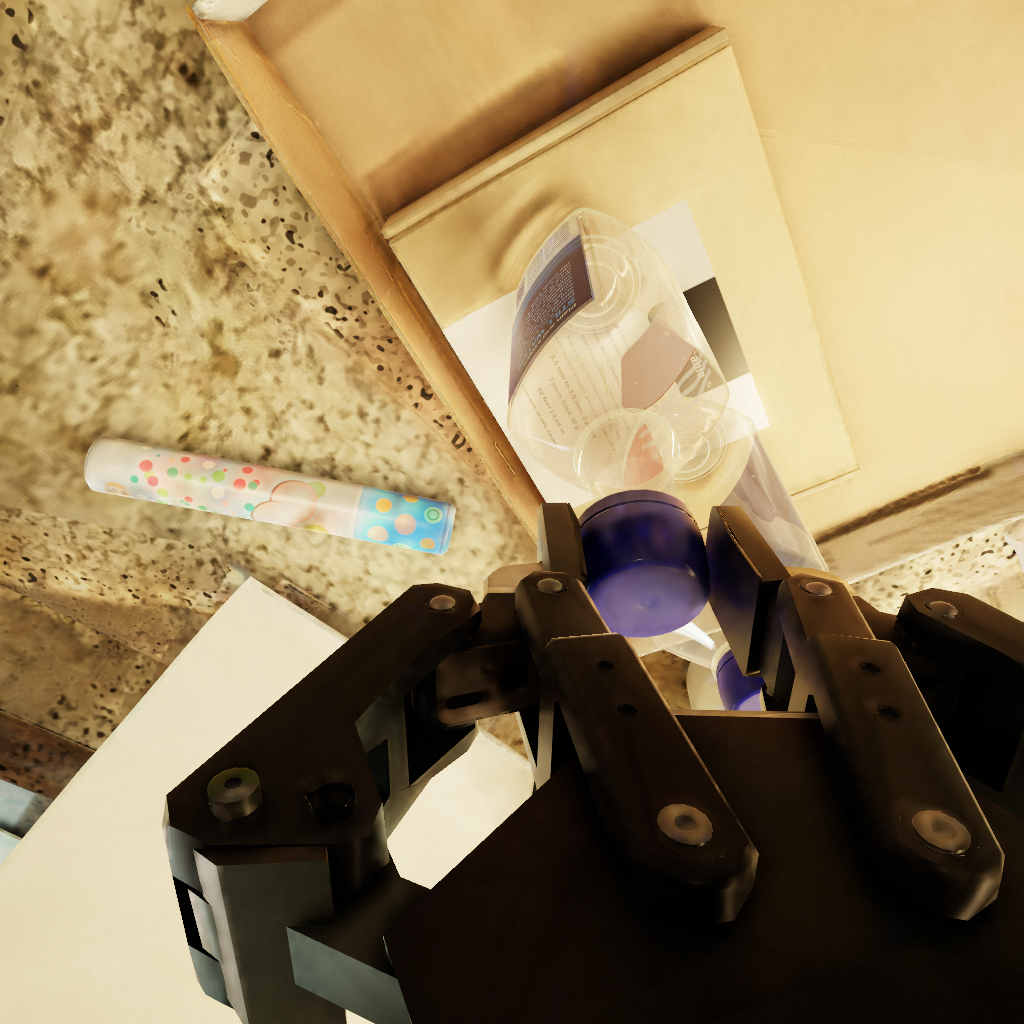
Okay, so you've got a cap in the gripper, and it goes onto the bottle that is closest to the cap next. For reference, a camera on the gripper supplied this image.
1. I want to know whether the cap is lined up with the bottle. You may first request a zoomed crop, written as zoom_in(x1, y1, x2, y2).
zoom_in(430, 330, 780, 680)
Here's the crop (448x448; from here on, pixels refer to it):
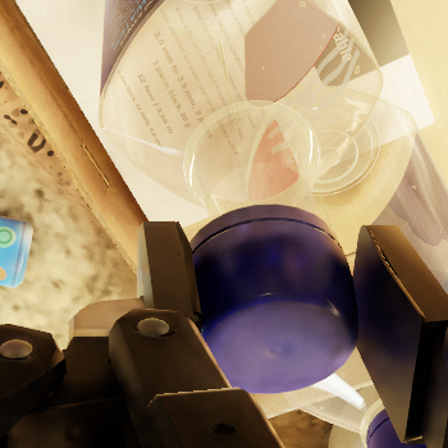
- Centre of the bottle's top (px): (260, 208)
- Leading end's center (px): (260, 258)
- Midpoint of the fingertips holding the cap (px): (267, 267)
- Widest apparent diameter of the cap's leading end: 160 px
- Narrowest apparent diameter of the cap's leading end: 108 px
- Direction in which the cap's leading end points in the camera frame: [0.00, -0.70, 0.71]
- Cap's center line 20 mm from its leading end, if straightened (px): (273, 328)
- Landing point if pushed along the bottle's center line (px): (245, 182)

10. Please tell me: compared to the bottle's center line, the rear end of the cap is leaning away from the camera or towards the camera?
Away

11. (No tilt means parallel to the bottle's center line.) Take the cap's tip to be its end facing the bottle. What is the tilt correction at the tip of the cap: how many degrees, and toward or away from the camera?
9° away from the camera

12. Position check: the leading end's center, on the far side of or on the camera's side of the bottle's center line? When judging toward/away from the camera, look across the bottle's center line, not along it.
Camera's side

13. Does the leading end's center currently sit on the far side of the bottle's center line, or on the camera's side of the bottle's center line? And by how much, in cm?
Camera's side, 0.73 cm
